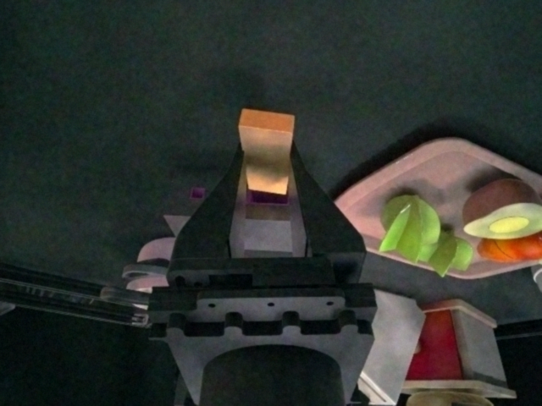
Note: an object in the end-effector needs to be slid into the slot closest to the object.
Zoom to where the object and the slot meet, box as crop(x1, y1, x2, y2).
crop(220, 60, 400, 240)
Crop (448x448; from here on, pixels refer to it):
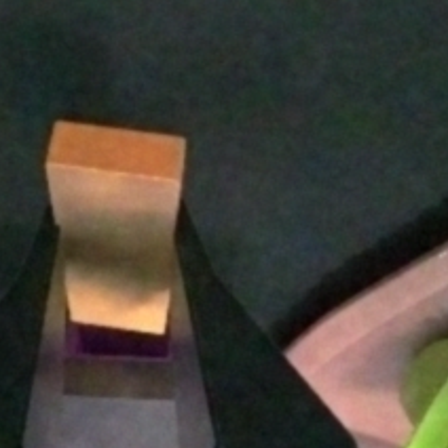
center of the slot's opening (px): [122, 339]
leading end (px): [120, 311]
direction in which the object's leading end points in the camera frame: [0.00, 0.34, 0.94]
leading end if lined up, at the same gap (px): [121, 302]
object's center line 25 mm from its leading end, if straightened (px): [117, 253]
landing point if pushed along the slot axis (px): [122, 348]

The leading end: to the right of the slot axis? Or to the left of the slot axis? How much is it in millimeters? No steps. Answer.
0 mm

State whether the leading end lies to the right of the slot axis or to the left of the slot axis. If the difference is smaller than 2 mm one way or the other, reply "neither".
neither

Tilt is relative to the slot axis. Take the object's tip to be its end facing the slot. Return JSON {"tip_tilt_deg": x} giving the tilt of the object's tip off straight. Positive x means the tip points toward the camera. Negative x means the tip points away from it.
{"tip_tilt_deg": -11}

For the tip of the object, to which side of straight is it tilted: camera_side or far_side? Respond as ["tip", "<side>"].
["tip", "far_side"]

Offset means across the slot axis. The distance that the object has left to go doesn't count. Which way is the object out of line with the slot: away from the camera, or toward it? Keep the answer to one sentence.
It is out of line toward the camera.

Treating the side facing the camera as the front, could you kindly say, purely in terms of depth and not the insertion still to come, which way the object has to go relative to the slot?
Toward the back

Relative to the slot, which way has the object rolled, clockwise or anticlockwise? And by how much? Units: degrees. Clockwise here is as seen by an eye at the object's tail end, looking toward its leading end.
6° clockwise

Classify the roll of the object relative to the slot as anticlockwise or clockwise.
clockwise

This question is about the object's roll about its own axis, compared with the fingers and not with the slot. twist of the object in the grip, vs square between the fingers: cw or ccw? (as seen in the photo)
cw
